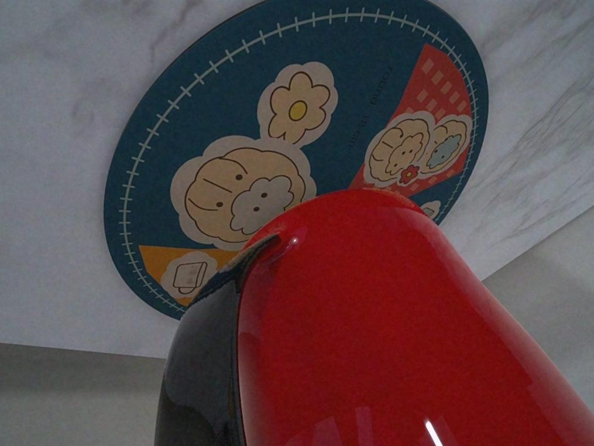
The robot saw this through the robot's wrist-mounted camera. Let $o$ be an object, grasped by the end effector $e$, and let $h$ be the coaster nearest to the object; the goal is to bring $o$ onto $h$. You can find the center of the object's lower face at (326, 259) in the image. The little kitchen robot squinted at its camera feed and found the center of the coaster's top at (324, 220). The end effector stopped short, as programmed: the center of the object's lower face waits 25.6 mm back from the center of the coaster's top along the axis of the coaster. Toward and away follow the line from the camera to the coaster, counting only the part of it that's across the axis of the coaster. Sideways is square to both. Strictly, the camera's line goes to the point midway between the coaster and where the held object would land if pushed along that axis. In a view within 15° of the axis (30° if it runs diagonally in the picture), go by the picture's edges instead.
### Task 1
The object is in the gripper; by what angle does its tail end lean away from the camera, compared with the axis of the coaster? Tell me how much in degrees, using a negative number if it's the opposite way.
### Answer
0.9

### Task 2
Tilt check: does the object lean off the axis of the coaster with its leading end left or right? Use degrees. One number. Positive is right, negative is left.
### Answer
5.3

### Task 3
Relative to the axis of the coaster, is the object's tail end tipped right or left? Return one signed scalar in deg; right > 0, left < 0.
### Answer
-5.3

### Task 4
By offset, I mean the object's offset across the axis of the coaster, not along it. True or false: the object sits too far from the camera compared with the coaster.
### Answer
False

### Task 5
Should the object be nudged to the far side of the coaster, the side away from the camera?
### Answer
Yes

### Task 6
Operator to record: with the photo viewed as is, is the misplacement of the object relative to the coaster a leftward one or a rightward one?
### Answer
Leftward

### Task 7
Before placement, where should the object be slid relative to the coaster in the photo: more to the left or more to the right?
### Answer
It should be slid more to the right.

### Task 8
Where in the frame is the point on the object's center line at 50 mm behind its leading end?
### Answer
(382, 384)

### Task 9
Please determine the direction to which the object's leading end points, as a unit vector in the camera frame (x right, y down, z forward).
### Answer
[-0.30, -0.72, 0.63]

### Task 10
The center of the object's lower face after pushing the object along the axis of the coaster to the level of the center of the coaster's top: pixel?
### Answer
(302, 219)
